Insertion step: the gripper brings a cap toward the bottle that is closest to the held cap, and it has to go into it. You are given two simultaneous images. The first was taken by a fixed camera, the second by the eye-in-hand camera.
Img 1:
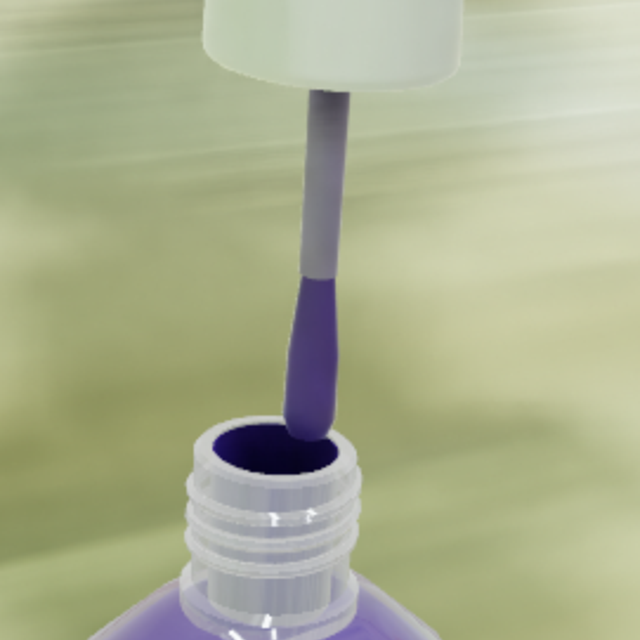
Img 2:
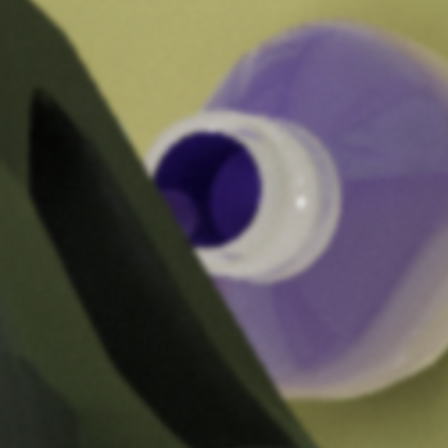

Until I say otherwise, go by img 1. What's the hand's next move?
Shift the cap 2 mm to the left. Then slide it straight in.
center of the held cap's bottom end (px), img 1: (308, 433)
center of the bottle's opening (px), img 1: (276, 447)
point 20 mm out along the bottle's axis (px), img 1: (289, 182)
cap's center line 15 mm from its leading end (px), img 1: (320, 239)
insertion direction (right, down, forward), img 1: [-0.09, 0.86, 0.50]
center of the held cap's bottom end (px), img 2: (180, 217)
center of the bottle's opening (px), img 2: (205, 189)
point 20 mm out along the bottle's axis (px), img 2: (103, 171)
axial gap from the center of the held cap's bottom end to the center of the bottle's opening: 0 mm
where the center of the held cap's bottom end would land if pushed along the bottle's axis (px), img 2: (183, 217)
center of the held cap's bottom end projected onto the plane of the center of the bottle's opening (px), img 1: (307, 439)
